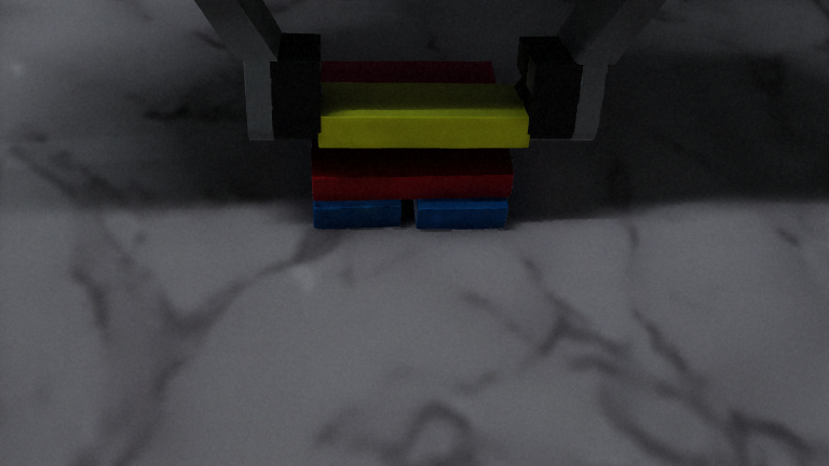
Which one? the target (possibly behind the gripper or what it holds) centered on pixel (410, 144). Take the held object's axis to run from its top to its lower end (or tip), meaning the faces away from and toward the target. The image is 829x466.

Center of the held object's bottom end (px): (420,129)
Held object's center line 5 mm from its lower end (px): (421,107)
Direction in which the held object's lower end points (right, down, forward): [-0.04, 0.86, 0.50]
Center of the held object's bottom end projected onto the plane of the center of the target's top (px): (418,146)
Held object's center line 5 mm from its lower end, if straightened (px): (421,111)
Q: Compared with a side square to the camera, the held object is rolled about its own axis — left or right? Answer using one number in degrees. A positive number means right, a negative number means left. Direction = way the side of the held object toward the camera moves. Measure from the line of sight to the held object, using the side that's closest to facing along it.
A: 6.4
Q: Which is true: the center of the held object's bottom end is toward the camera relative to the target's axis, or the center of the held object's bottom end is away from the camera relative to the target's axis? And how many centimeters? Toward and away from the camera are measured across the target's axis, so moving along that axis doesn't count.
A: 0.0 cm
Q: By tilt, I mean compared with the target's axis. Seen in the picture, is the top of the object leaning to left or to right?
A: left
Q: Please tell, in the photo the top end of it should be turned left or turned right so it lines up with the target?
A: right
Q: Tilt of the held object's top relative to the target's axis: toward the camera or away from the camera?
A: Away
